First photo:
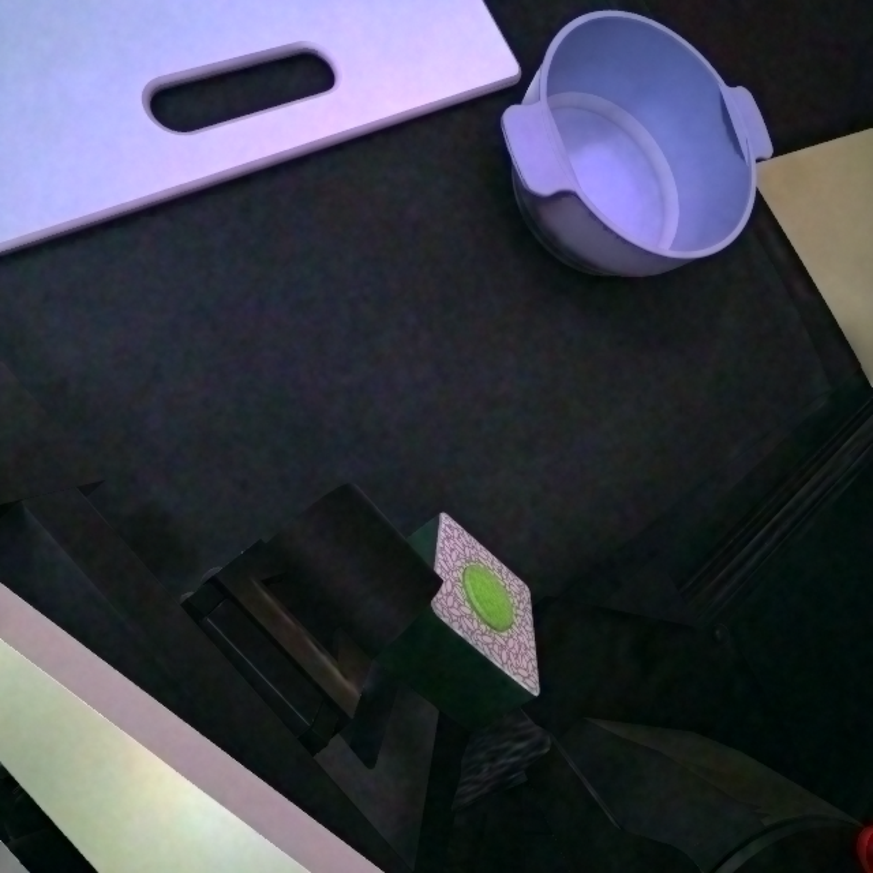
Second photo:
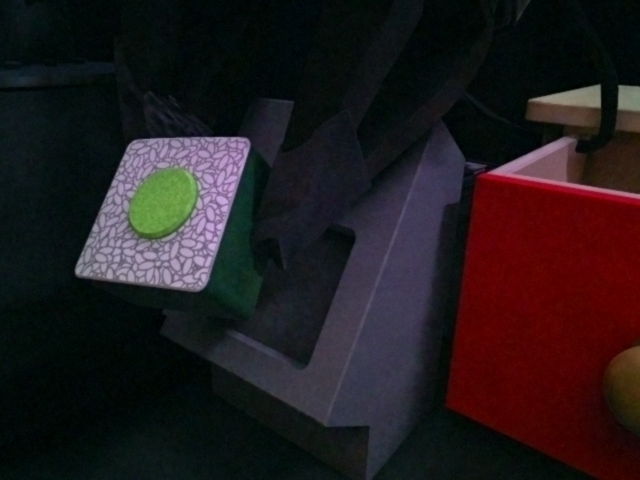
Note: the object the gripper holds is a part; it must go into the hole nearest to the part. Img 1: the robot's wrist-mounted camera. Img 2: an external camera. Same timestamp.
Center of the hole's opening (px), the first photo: (345, 661)
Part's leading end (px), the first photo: (428, 636)
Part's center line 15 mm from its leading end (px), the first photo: (469, 609)
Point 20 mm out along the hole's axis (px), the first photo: (402, 626)
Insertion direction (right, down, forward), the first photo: [-0.80, 0.56, 0.21]
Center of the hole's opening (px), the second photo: (276, 278)
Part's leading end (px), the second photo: (210, 244)
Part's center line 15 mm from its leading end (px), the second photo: (177, 218)
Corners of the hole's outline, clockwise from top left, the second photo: (253, 200), (359, 229), (305, 373), (203, 322)
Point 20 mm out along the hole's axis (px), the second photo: (234, 261)
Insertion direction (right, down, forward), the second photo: [0.49, 0.29, 0.82]
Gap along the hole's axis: 25 mm
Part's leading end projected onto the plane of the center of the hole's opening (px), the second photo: (266, 267)
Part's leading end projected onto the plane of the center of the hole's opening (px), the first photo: (355, 680)
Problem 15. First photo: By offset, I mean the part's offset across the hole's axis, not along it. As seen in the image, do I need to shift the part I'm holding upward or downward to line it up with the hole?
upward
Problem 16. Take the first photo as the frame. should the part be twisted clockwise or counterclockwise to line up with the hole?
clockwise
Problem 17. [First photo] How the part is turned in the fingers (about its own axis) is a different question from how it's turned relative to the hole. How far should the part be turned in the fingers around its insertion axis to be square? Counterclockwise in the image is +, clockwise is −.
-16°
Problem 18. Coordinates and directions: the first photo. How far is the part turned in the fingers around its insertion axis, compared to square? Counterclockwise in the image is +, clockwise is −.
16°
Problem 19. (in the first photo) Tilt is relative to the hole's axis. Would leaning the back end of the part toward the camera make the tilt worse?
Yes
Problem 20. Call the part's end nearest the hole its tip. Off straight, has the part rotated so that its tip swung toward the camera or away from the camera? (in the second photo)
Away from the camera
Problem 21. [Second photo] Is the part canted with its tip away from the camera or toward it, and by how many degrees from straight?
Tip away from the camera, 6°
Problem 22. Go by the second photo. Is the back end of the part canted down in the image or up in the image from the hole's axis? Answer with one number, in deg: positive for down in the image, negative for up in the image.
-10
